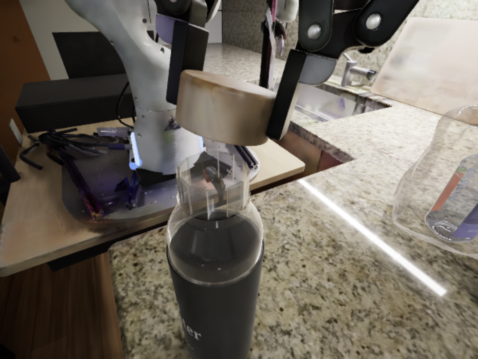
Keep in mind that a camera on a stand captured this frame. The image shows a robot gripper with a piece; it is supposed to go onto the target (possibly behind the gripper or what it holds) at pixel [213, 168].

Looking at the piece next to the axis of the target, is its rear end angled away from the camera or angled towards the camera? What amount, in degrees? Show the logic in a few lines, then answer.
Lower end at x=222, y=127
20 mm back along its center line: x=231, y=89
If it were straight, that would be at x=222, y=89
The difference has a component of 1.5 px away from the camera
At about 0.59 px/mm, that's 1.5 / 0.59 = 2.5 mm
Its rear end leans asin(2.5 / 20) = 7° that way, so its lower end points towards the camera
So: Away, 7°

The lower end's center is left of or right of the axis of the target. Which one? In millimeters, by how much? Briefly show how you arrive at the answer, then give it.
Lower end at x=222, y=127, target at x=213, y=168
Gap along the axis ≈ 25.6 mm
Pushed straight on, it lands at x=223, y=168
Its miss has a component of 9.8 px right
Scale that way ≈ 1.7 px/mm
Offset = 9.8 / 1.7 = 5.8 mm
So: Right, 5.8 mm

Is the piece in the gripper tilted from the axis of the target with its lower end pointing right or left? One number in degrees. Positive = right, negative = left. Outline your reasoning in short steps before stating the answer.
Lower end at x=222, y=127
20 mm back along its center line: x=231, y=89
If it were straight, that would be at x=222, y=89
The difference has a component of 9.3 px right
At about 2.05 px/mm, that's 9.3 / 2.05 = 4.5 mm
Its rear end leans asin(4.5 / 20) = 13° that way, so its lower end points left
So: -13
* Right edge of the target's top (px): x=249, y=167
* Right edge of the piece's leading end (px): x=266, y=137
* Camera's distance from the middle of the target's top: 14.5 cm
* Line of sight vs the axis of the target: 57°
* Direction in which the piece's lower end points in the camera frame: [-0.24, 0.86, 0.44]
